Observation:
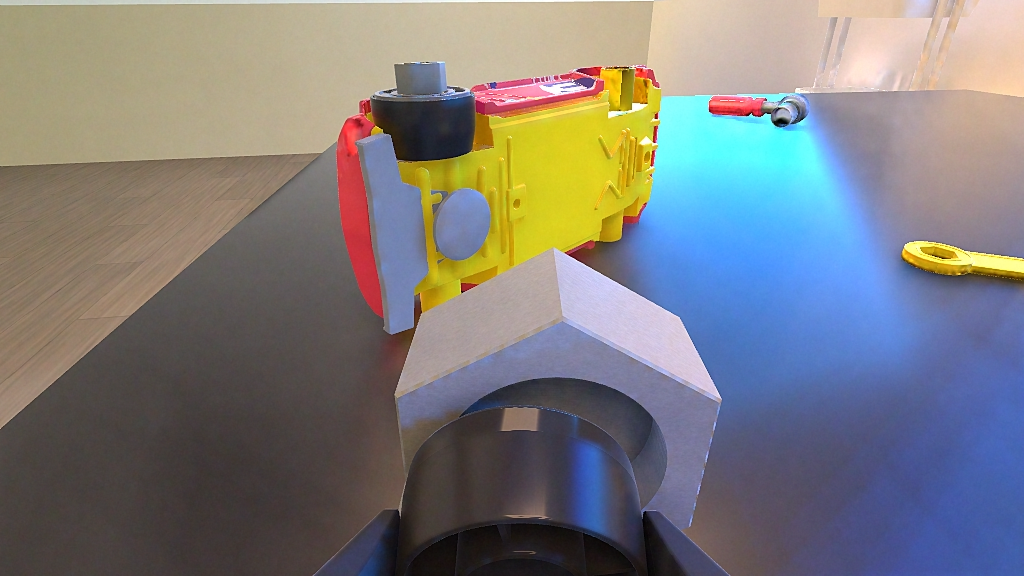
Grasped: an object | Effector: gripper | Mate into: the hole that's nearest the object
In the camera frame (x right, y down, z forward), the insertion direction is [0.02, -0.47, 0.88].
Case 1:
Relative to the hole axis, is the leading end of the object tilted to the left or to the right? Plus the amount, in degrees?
Left, 0.1°
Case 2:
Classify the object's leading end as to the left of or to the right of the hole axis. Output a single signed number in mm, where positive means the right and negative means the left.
-7.2
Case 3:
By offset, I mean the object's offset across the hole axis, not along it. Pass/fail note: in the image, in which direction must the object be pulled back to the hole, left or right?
Right
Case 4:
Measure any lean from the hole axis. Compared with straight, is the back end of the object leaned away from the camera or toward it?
Away from the camera
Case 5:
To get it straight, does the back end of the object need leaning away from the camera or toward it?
Toward the camera
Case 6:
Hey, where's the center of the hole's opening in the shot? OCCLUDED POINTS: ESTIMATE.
(553, 467)
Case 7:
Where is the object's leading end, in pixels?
(520, 483)
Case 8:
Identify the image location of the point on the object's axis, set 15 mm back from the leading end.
(520, 551)
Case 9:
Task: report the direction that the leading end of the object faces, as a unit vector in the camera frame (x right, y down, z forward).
[0.01, -0.53, 0.85]
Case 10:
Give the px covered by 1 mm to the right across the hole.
4.6
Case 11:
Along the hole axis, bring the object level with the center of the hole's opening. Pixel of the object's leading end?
(520, 467)
